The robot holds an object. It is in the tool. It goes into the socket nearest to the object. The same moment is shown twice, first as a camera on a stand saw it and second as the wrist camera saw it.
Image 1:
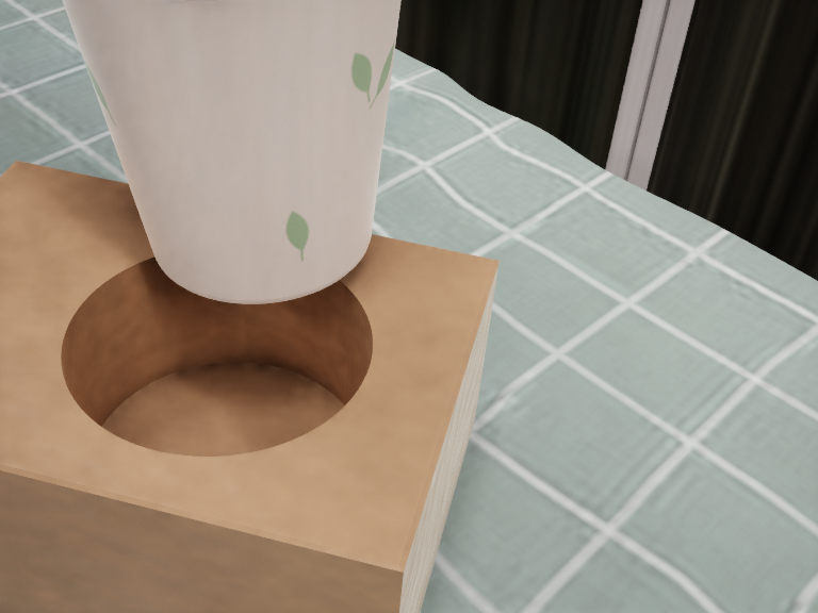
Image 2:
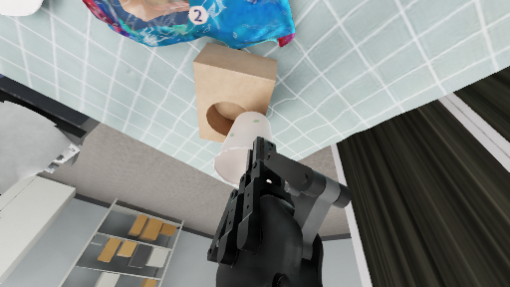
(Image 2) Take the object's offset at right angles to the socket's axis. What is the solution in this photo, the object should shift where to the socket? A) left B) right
A
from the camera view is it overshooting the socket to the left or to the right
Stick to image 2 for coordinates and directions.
to the right
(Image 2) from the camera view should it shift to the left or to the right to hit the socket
to the left
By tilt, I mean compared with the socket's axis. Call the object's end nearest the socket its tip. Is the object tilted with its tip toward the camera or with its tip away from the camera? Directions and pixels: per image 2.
It's tilted 4° with its tip away from the camera.
